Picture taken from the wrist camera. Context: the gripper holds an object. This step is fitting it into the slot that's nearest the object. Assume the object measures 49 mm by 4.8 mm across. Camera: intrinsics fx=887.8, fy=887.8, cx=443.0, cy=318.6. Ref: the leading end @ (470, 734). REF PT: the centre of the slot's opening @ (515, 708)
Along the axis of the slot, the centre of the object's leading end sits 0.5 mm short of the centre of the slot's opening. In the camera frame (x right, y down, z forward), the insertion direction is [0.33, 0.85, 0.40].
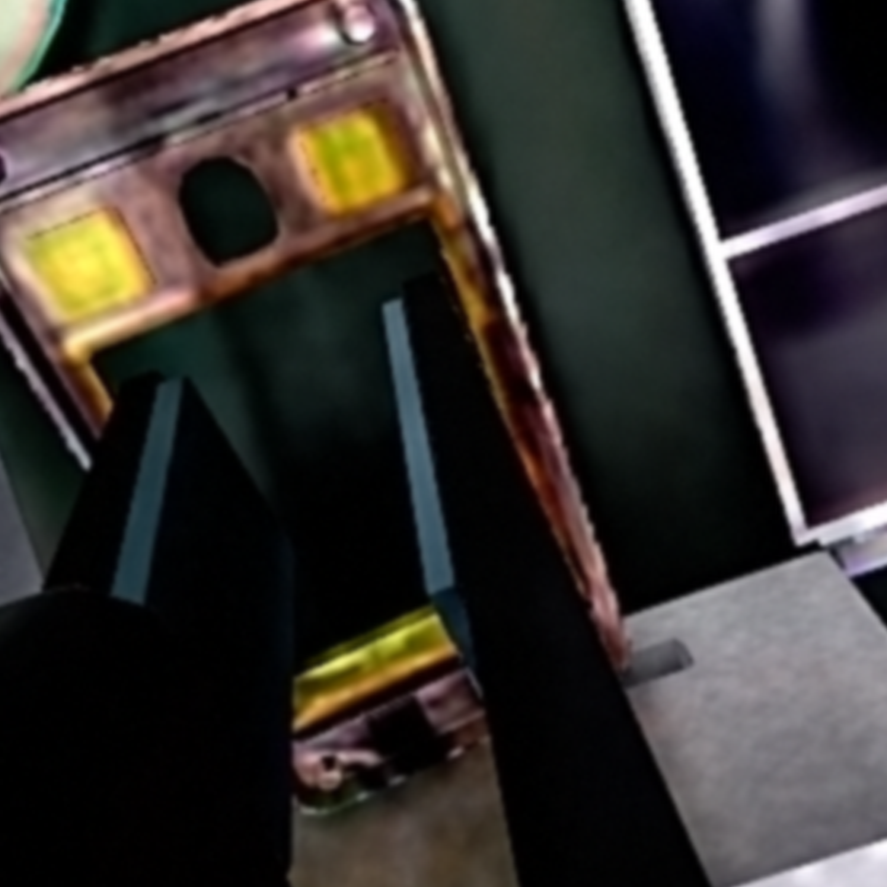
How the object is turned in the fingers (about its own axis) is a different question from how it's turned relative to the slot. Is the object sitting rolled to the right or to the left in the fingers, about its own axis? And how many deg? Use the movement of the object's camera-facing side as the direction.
right, 9 deg

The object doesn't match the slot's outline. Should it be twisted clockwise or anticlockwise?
clockwise

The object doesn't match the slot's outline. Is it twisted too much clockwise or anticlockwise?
anticlockwise

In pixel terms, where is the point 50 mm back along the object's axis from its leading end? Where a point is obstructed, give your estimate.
(333, 439)

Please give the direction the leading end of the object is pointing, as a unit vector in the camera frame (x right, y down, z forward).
[0.32, 0.86, 0.41]

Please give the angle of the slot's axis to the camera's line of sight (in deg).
43 deg

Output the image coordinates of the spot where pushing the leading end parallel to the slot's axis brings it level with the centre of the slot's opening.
(471, 736)
